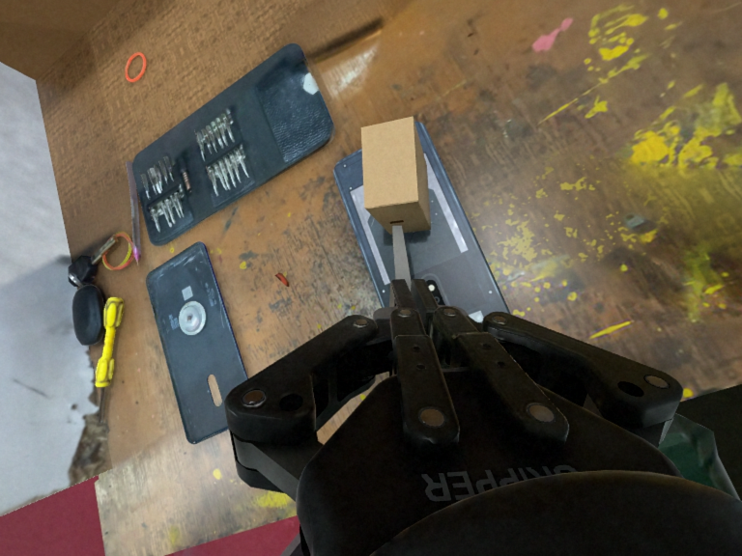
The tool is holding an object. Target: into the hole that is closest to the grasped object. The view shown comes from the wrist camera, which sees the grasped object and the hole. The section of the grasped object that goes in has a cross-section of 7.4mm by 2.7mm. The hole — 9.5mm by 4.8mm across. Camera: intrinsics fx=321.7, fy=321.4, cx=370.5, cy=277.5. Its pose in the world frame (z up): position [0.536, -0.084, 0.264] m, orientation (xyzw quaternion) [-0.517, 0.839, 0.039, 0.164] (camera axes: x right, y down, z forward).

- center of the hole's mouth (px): (396, 222)
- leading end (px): (397, 226)
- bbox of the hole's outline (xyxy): [388, 220, 404, 223]
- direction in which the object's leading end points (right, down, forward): [-0.05, -0.86, 0.50]
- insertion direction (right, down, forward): [-0.04, -0.99, 0.12]
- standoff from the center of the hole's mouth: 4.9 mm
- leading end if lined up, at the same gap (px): (396, 229)
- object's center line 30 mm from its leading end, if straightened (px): (399, 274)
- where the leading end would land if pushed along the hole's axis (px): (396, 219)

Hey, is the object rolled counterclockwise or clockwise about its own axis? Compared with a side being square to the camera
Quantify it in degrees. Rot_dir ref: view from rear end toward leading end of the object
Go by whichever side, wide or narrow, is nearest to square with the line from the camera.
Hard to tell from this view: probably between 37° clockwise and 3° counterclockwise. I'd look again from closer, or from another side.

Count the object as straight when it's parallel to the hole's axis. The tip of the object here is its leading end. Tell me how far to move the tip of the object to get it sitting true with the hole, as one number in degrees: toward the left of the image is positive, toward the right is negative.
-3°

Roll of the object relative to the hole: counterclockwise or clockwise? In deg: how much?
Can't tell exactly from this view: somewhere between 49° clockwise and 9° clockwise. I'd look again from closer, or from another side.

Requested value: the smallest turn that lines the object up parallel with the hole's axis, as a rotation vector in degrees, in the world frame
[-9, -20, -8]

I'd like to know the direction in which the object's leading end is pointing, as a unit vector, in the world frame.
[0.90, -0.24, -0.37]

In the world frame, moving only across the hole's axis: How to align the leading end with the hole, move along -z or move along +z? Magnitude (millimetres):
-z, 6.1 mm

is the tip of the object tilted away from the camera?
yes

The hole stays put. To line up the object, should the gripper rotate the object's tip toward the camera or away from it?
Rotate the tip 23° toward the camera.

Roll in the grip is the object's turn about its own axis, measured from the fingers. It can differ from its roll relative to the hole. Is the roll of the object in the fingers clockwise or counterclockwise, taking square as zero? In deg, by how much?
Unclear from this view: somewhere between 7° clockwise and 33° counterclockwise. A closer look or another angle would help.

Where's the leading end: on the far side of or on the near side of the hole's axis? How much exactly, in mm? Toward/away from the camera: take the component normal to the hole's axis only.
near side, 6.4 mm

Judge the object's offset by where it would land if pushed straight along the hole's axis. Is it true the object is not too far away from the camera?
Yes

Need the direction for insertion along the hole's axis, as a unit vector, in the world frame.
[0.92, -0.39, 0.00]
